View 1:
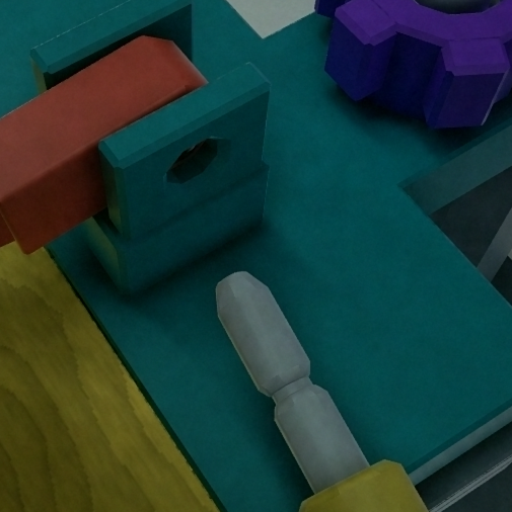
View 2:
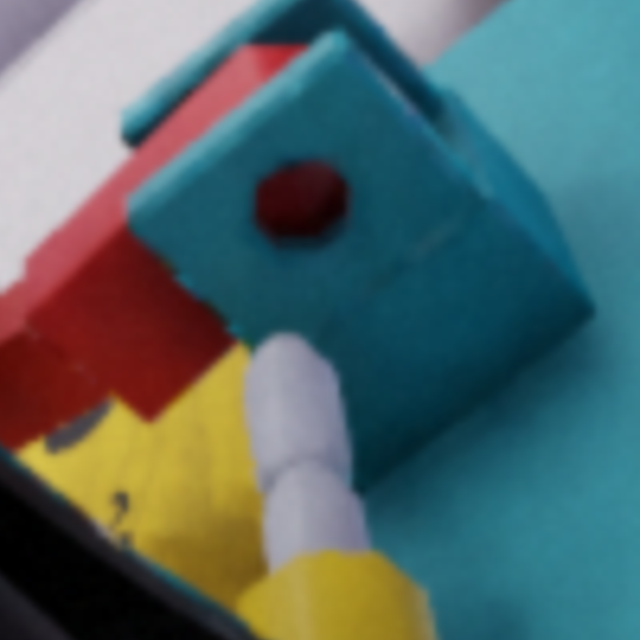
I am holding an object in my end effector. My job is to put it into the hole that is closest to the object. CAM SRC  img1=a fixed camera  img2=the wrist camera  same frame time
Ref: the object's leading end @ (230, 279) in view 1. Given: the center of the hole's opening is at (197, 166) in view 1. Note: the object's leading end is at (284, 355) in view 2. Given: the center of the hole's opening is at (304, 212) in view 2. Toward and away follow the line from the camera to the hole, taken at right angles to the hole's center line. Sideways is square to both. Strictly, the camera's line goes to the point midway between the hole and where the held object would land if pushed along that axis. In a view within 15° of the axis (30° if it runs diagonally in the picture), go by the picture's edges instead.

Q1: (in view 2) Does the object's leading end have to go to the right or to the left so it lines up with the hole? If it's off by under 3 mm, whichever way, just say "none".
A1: Right
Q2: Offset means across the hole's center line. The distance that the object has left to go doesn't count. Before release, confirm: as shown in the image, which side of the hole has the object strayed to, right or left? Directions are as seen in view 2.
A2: Left
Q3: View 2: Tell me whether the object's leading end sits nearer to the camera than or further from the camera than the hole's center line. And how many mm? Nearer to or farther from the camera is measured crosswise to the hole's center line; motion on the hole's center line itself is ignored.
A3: Further, 4.7 mm
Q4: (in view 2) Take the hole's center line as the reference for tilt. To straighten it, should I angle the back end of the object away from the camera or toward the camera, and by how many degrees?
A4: Toward the camera, 10 degrees
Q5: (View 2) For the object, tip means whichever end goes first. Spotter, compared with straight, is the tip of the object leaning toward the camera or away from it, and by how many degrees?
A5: Toward the camera, 10°
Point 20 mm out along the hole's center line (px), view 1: (269, 259)
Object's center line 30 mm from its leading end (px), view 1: (330, 460)
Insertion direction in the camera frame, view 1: [-0.50, -0.75, 0.42]
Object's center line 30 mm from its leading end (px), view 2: (323, 581)
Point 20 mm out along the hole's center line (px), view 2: (324, 308)
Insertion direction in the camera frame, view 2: [-0.08, -0.41, 0.91]
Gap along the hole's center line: 18.9 mm
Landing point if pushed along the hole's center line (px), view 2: (268, 262)
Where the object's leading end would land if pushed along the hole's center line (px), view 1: (164, 190)
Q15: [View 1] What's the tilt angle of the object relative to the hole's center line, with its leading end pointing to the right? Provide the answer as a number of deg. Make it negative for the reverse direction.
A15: 7
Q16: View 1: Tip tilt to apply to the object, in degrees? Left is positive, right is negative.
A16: +7°
